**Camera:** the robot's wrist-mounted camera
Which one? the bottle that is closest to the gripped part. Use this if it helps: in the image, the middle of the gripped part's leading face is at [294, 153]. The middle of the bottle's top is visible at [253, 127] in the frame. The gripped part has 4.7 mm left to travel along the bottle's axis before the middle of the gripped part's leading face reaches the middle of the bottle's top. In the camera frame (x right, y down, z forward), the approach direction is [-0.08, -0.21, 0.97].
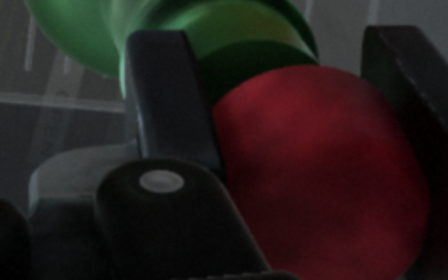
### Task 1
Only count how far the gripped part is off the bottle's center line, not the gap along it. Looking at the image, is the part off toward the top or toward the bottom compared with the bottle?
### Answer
It's off toward the bottom of the image.
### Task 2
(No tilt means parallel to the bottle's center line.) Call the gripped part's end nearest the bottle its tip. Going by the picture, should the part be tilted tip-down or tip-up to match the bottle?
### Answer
tip-down
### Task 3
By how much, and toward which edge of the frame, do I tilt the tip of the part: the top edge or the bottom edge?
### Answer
13.9° toward the bottom edge
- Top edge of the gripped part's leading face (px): [304, 62]
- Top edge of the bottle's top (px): [256, 39]
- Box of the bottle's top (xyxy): [163, 39, 342, 211]
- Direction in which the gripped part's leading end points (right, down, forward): [-0.06, -0.44, 0.89]
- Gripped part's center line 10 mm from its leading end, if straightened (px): [317, 189]
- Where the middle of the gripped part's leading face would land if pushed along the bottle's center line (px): [284, 138]
